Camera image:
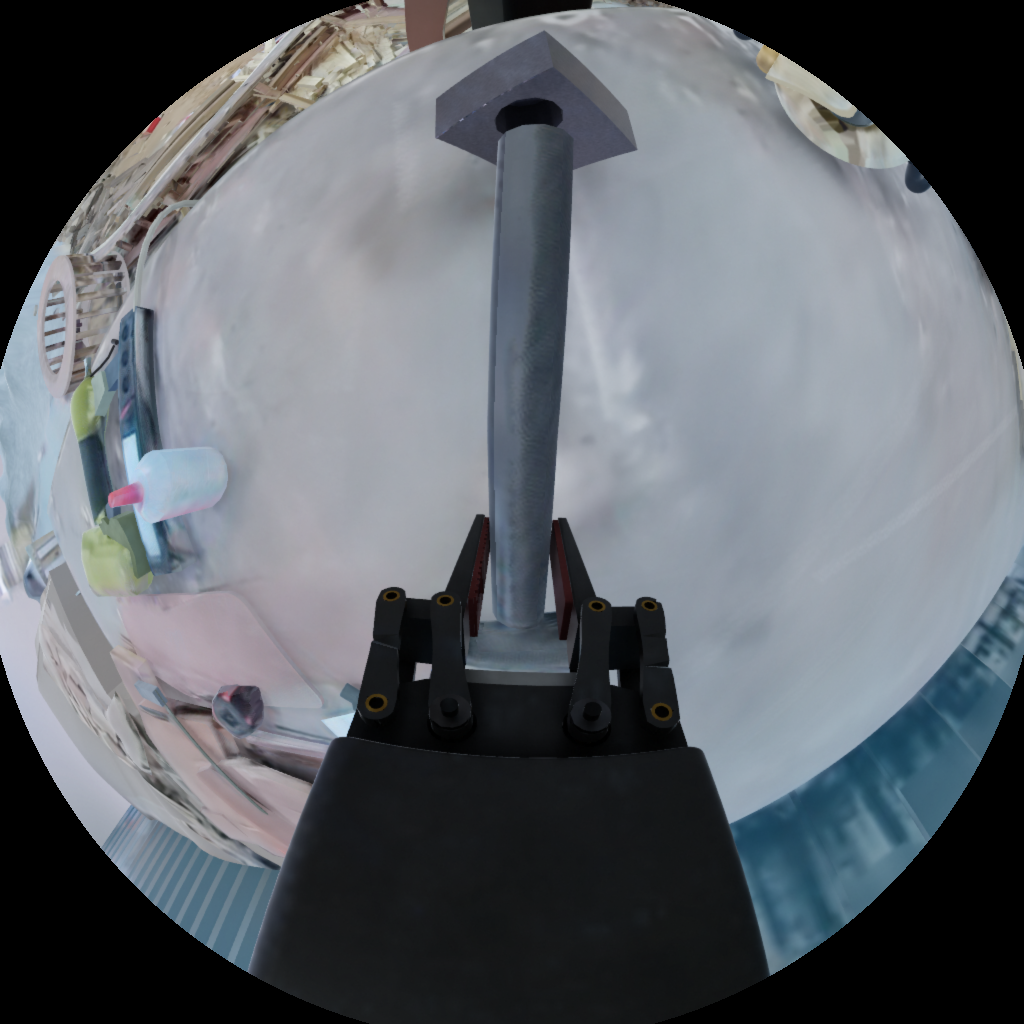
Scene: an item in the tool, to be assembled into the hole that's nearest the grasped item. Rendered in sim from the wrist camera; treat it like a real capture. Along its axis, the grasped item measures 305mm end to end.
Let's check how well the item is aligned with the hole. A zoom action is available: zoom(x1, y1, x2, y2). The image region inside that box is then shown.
zoom(380, 0, 850, 470)
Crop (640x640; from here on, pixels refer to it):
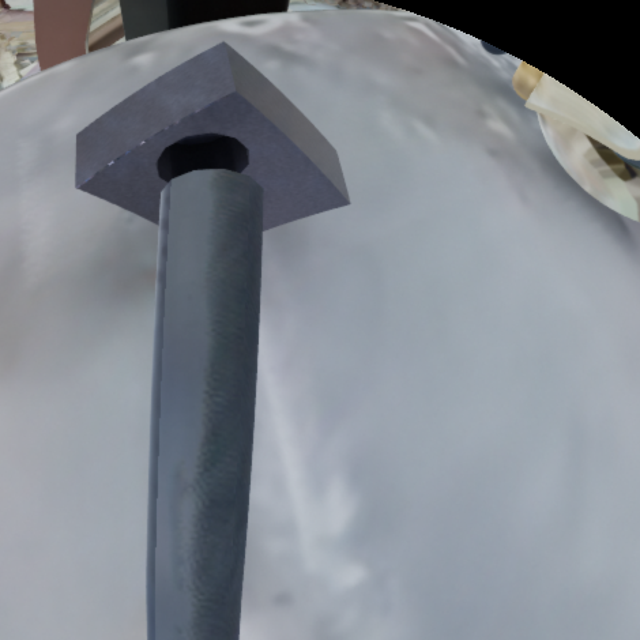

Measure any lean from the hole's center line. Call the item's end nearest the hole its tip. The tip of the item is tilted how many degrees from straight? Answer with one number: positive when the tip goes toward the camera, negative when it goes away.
+6.2°

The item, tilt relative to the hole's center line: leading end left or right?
Right

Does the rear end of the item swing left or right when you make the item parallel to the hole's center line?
Right

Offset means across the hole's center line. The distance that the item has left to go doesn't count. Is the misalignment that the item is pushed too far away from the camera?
No
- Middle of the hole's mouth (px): (202, 162)
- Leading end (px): (212, 194)
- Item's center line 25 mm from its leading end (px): (210, 247)
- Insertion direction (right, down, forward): [-0.06, -0.95, -0.29]
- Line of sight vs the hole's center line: 45.9°
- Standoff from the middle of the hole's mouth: 37 mm
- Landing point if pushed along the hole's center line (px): (203, 133)
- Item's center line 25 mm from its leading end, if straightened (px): (218, 243)
